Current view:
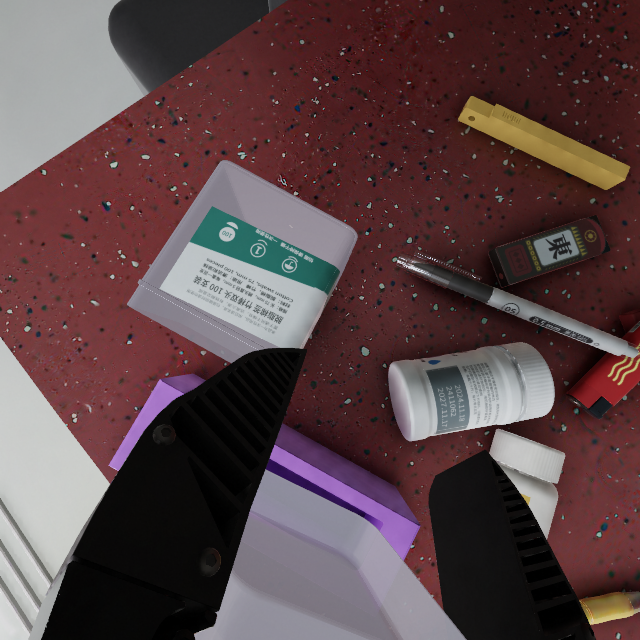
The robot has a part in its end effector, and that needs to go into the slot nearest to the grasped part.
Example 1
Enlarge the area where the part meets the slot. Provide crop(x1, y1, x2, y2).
crop(170, 250, 560, 640)
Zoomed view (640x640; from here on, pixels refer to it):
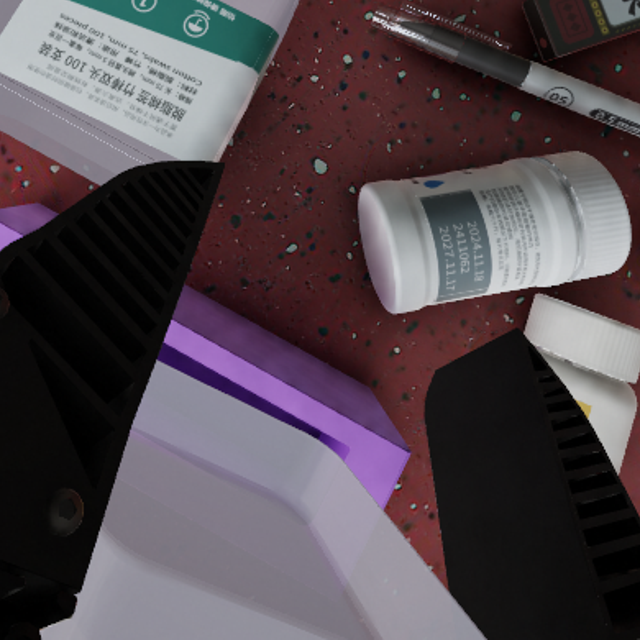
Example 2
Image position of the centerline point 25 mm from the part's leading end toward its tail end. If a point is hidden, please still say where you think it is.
(219, 482)
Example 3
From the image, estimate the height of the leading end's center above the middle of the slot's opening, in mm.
17.4
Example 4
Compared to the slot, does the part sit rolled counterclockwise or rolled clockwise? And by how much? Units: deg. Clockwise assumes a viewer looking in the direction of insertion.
1° clockwise
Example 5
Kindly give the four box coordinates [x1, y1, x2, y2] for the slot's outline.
[55, 306, 351, 530]
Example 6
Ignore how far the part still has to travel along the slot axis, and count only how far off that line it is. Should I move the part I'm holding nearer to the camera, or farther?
I should move it farther.
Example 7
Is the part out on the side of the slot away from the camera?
No
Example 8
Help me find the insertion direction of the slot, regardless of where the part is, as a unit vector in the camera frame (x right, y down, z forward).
[-0.03, 0.10, 0.99]
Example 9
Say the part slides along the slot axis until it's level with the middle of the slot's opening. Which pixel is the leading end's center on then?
(198, 394)
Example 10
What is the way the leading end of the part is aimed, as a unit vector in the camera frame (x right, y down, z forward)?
[-0.27, 0.02, 0.96]
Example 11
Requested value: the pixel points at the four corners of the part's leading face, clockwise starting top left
(95, 329), (320, 439), (287, 506), (54, 401)
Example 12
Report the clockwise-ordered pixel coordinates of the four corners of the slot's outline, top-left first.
(100, 306), (351, 447), (309, 530), (55, 386)
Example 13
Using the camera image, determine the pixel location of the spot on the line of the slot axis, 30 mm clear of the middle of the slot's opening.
(197, 475)
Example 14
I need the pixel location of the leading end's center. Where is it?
(195, 421)
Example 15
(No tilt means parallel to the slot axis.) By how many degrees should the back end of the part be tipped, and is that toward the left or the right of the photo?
14°, toward the left.
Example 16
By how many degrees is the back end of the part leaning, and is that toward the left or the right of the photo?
14°, toward the right.
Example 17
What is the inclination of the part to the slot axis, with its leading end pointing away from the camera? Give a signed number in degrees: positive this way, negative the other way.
-2
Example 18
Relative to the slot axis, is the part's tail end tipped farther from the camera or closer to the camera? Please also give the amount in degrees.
2° farther
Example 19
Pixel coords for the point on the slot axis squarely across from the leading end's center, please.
(200, 447)
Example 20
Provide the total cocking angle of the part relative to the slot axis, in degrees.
15
